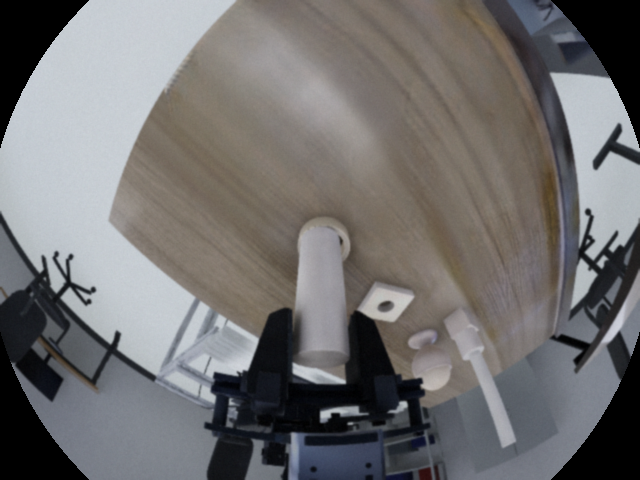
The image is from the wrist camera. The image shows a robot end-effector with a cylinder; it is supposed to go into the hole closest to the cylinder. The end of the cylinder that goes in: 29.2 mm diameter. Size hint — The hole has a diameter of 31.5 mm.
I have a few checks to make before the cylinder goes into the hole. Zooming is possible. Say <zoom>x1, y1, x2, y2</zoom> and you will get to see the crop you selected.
<zoom>220, 180, 430, 390</zoom>
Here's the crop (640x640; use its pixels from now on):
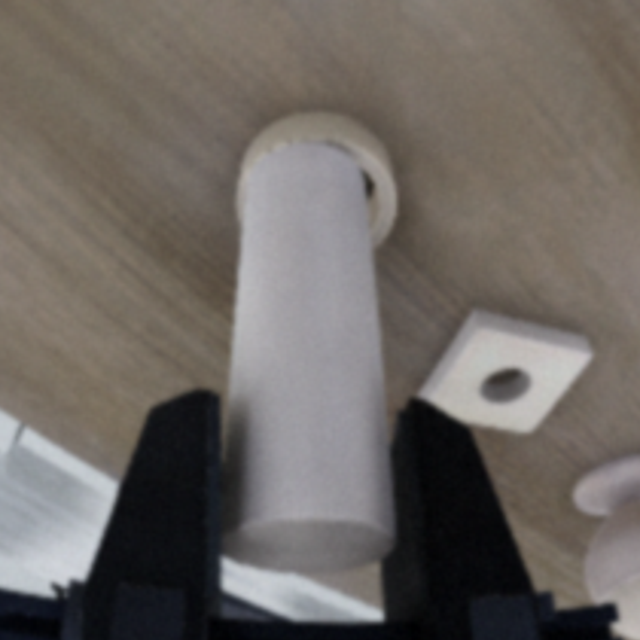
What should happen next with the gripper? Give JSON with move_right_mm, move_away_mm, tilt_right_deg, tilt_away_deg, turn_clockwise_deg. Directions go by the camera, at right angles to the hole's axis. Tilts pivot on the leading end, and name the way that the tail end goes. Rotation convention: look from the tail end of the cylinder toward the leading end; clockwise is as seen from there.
{"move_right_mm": 2.7, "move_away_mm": 7.6, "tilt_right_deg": -1, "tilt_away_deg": -9, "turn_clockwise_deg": 0}
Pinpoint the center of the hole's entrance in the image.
(316, 209)
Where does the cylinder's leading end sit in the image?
(306, 189)
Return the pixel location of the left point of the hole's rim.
(251, 209)
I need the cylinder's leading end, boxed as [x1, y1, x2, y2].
[246, 142, 365, 231]
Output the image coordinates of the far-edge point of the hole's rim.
(315, 261)
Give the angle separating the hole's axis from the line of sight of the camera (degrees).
33°
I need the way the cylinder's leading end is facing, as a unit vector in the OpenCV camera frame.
[-0.01, -0.65, 0.76]
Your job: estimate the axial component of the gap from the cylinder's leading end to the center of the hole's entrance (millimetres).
2.5 mm
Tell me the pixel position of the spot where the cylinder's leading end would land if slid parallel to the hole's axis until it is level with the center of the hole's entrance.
(306, 183)
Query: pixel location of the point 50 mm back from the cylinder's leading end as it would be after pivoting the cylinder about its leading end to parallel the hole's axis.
(303, 329)
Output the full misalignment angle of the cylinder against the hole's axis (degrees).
9°
